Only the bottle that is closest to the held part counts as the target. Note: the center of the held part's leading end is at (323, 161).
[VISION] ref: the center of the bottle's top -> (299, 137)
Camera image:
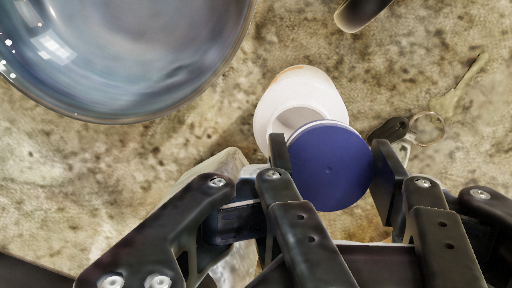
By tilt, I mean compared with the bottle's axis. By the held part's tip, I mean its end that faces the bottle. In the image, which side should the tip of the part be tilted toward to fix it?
Right

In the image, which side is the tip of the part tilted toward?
Left

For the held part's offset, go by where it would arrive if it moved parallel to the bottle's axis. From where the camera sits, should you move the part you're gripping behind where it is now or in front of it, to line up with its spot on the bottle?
In front

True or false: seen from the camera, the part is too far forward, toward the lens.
False

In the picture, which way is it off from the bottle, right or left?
right

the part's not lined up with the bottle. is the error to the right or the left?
to the right

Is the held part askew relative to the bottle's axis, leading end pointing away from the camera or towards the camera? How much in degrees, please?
Away, 4°
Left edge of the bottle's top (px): (266, 139)
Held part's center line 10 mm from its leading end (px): (327, 167)
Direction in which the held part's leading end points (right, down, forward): [0.02, -0.21, 0.98]
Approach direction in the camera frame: [0.12, -0.28, 0.95]
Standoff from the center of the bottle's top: 5 mm
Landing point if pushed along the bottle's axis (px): (323, 158)
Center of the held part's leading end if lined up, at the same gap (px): (299, 139)
